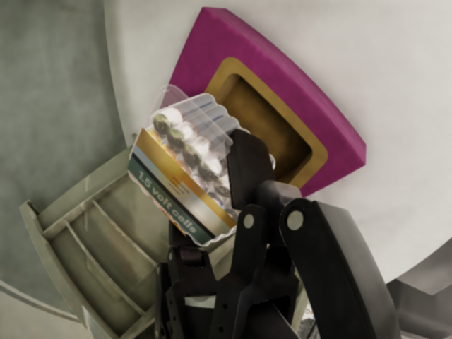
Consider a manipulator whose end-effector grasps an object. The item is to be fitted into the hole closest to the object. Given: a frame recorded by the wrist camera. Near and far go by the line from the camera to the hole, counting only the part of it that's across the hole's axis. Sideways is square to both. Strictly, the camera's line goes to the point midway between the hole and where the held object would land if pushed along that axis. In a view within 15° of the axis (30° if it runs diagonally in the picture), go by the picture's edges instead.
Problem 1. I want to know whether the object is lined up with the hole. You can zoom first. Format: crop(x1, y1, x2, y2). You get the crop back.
crop(180, 20, 440, 280)
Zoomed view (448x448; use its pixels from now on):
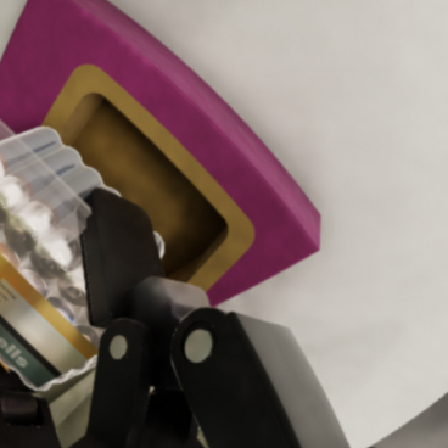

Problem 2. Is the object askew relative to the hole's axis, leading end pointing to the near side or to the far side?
far side

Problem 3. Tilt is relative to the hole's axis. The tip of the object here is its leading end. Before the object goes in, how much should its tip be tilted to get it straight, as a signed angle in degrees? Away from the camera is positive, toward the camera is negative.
-11°

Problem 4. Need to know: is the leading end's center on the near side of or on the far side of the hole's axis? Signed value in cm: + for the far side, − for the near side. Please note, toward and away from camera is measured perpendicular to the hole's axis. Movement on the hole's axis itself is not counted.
1.57

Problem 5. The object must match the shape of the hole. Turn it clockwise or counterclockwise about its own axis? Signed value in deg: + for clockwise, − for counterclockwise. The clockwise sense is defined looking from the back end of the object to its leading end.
-1

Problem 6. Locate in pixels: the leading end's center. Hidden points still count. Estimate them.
(68, 233)

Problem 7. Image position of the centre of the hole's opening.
(119, 213)

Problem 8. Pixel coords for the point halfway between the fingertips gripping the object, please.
(50, 248)

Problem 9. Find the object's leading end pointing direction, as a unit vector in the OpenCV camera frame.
[0.43, -0.48, 0.76]

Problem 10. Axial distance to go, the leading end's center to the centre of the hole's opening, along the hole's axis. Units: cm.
1.07 cm

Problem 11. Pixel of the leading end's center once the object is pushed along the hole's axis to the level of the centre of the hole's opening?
(84, 219)
